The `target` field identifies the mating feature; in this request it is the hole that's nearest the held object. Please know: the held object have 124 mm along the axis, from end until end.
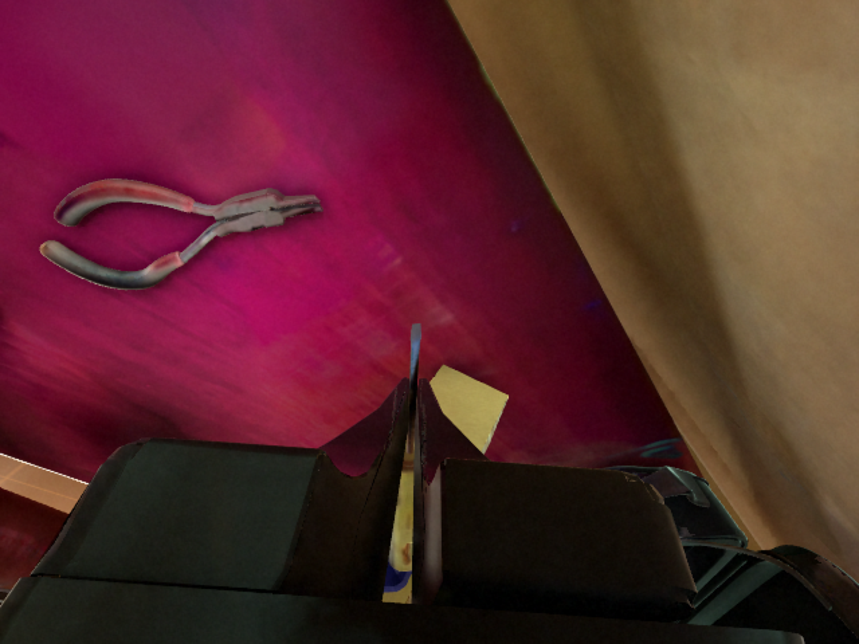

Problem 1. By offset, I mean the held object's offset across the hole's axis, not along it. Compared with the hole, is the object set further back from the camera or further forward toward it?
Further back

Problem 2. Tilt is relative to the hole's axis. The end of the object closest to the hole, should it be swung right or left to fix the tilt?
It should be swung left.

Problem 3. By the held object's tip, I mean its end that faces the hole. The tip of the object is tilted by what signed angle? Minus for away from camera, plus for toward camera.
+9°

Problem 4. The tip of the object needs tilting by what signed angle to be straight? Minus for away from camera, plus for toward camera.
-9°

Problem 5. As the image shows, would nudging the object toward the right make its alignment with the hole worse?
Yes
